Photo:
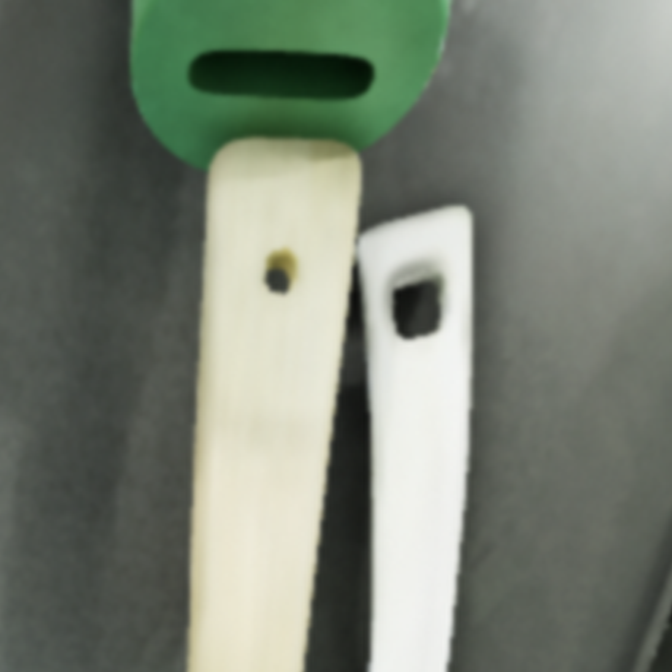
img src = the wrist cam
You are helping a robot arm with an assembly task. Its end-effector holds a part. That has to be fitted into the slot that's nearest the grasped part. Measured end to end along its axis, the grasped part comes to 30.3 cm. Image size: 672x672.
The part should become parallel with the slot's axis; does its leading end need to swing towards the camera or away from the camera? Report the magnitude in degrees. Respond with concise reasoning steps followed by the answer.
If it were straight, the part would be seen about 61° from end-on
It's seen about 59° from end-on
Its back end leans 61 - 59 = 2° towards the camera, so its leading end points away from the camera
Answer: towards, 2°
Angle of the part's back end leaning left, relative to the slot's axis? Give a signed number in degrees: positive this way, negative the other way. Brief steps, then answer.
Leading end at (286, 150)
50 mm back along its center line: (263, 488)
If it were straight, that would be at (258, 490)
The difference has a component of 4.7 px right
At about 5.24 px/mm, that's 4.7 / 5.24 = 0.9 mm
Its back end leans asin(0.9 / 50) = 1° that way, so its leading end points left
Answer: -1
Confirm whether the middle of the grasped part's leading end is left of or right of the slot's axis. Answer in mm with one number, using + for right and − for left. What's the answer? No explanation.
1.8
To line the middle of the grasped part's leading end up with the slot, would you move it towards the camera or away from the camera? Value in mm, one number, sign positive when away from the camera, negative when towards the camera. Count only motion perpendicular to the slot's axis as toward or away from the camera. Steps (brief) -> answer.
Leading end at (286, 150), slot at (281, 75)
Gap along the axis ≈ 1.8 mm
Pushed straight in, it lands at (287, 136)
Its miss has a component of 62.8 px away from the camera
Scale that way ≈ 5.01 px/mm
Offset = 62.8 / 5.01 = 12.5 mm
Answer: -12.5
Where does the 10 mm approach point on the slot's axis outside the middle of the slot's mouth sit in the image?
(274, 161)
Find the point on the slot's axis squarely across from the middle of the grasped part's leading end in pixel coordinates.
(280, 90)
